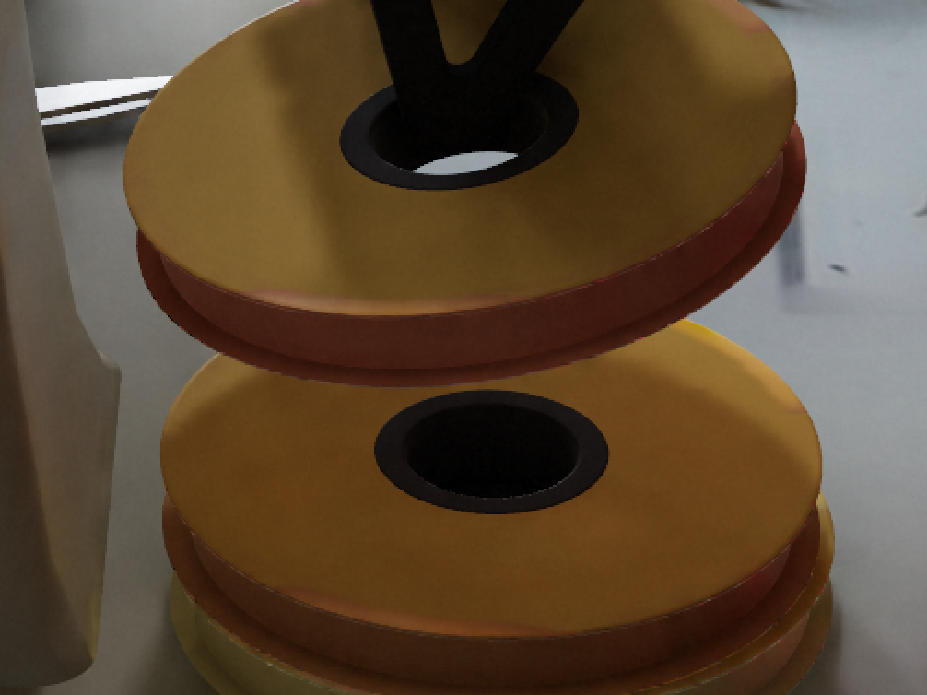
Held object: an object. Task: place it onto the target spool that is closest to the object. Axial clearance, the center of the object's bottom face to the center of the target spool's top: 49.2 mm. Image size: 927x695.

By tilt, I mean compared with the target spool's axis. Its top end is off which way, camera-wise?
Toward the camera.

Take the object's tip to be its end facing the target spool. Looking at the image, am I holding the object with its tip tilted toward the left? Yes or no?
No

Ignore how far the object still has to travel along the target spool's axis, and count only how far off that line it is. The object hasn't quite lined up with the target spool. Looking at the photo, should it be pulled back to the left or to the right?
It should be pulled back to the right.

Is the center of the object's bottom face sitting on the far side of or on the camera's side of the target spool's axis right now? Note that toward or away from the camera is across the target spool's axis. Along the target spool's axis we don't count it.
Far side

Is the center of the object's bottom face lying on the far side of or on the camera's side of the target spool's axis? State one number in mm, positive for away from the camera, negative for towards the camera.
+4.9

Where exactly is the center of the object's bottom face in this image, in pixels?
(471, 199)

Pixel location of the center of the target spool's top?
(491, 450)

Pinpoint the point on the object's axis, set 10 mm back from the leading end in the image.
(464, 151)

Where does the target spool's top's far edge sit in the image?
(495, 279)

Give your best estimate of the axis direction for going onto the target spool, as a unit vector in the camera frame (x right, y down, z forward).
[-0.03, 0.84, 0.54]

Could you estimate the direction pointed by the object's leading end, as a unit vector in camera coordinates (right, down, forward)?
[0.12, 0.82, 0.56]

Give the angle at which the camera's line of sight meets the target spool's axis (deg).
58

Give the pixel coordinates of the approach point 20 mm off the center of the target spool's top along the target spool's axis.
(493, 355)

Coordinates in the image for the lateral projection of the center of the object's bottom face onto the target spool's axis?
(497, 213)

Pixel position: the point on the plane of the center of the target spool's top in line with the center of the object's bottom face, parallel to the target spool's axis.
(466, 435)
